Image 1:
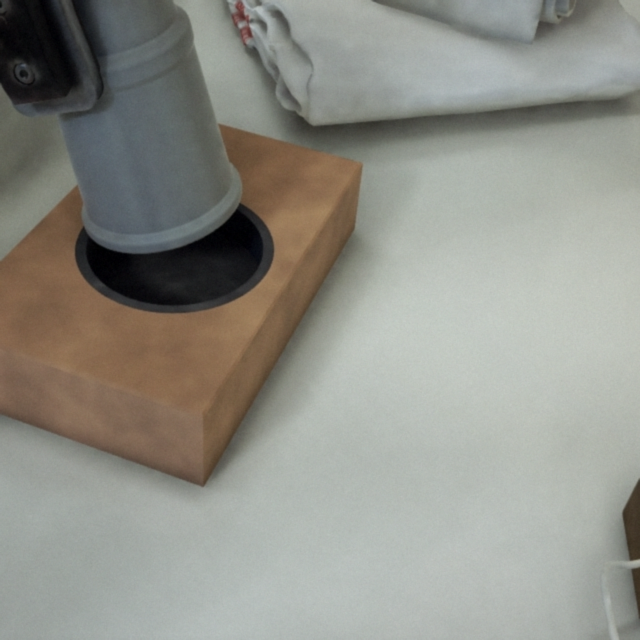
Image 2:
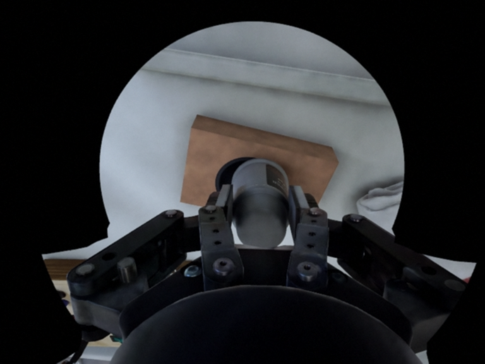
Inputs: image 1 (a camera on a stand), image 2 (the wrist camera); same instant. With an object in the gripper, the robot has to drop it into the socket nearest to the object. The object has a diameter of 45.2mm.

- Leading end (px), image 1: [164, 205]
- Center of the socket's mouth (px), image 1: [175, 246]
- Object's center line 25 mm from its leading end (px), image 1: [140, 127]
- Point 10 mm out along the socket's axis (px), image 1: [175, 217]
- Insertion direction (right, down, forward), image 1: [-0.08, 0.73, 0.68]
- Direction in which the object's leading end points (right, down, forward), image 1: [0.15, 0.74, 0.66]
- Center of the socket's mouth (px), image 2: [247, 185]
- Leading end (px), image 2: [259, 184]
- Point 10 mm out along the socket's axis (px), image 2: [247, 192]
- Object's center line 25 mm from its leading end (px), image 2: [260, 197]
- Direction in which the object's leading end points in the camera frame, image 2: [0.04, -0.37, 0.93]
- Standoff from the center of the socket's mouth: 6.1 mm
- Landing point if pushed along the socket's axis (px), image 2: [259, 180]
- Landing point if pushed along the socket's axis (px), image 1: [164, 222]
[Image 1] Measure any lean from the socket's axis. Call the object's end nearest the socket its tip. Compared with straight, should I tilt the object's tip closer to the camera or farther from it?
Farther from the camera.
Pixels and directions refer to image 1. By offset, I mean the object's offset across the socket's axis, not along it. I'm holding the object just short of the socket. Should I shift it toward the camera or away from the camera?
I should shift it toward the camera.
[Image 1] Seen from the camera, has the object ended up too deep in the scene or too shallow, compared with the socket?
Too deep
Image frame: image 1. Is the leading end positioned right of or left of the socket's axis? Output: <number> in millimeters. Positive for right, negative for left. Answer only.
-2.9
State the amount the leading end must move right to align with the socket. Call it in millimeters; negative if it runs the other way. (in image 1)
2.9
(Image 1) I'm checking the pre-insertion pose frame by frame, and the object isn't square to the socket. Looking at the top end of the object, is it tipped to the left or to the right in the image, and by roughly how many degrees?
To the left, about 13°
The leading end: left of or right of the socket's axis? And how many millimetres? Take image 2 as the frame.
9.7 mm right
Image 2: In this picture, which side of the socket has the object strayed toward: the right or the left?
It has strayed toward the right.
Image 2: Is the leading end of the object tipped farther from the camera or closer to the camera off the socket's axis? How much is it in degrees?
13° farther
